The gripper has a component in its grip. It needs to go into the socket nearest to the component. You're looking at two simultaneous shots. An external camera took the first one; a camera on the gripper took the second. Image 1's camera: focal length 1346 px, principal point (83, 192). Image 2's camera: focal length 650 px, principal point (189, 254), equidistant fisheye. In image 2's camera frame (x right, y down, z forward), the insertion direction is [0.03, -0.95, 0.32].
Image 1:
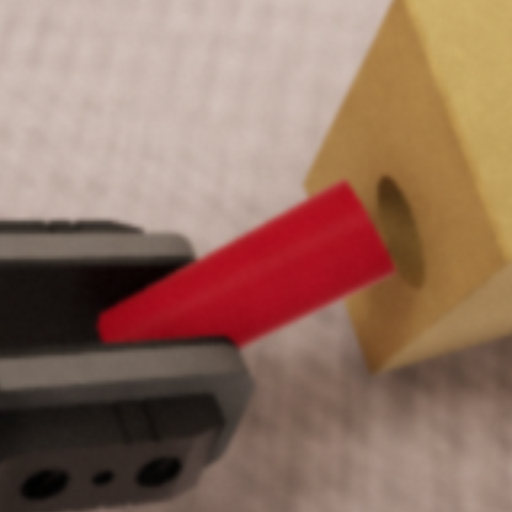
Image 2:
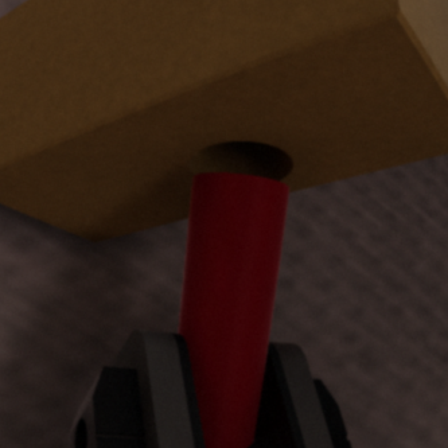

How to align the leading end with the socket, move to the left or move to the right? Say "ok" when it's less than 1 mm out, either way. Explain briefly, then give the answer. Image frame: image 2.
Leading end at (241, 182), socket at (241, 166)
Gap along the axis ≈ 4.0 mm
Pushed straight in, it lands at (241, 159)
Its miss has a component of 0.1 px to the left
Scale that way ≈ 6.31 px/mm
Offset = 0.1 / 6.31 = 0.0 mm
So: ok
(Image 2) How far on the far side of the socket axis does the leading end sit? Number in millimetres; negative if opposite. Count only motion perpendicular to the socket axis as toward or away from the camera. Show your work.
Image 2: leading end at (241, 182), socket at (241, 166)
Image 1: leading end at (370, 225), socket at (400, 232)
Let g be the gap along the axis, d the offset away from image 2's camera, and s the offset to the right in image 2
s ≈ 0.0 mm
In image 2 it looks 2.6 mm out along the axis: 0.89 g + 0.45 d = 2.6
In image 1 it looks -2.2 mm across the axis (down is positive): 0.93 d + 0.37 s = -2.2
Solving: g = 4.1 mm, d = -2.4 mm
So: -2.4
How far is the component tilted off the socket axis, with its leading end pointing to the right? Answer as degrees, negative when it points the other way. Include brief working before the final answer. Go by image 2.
Leading end at (241, 182)
30 mm back along its center line: (218, 377)
If it were straight, that would be at (240, 378)
The difference has a component of 22.9 px to the left
At about 6.83 px/mm, that's 22.9 / 6.83 = 3.4 mm
Its tail end leans asin(3.4 / 30) = 7° that way, so its leading end points to the right
So: +7
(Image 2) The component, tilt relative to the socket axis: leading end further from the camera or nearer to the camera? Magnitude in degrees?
15° nearer
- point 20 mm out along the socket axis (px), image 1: (264, 271)
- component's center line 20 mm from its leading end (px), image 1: (242, 291)
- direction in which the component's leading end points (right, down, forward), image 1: [0.87, -0.47, -0.12]
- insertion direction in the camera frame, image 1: [0.96, -0.27, 0.07]
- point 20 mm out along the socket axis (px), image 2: (241, 286)
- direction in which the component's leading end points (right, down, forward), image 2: [0.12, -0.99, 0.05]
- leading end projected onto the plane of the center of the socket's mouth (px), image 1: (397, 217)
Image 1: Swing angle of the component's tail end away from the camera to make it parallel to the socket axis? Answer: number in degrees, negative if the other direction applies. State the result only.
-12
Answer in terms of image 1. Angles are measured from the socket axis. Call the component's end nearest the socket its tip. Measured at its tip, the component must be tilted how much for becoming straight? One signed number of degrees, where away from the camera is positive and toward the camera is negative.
+12°
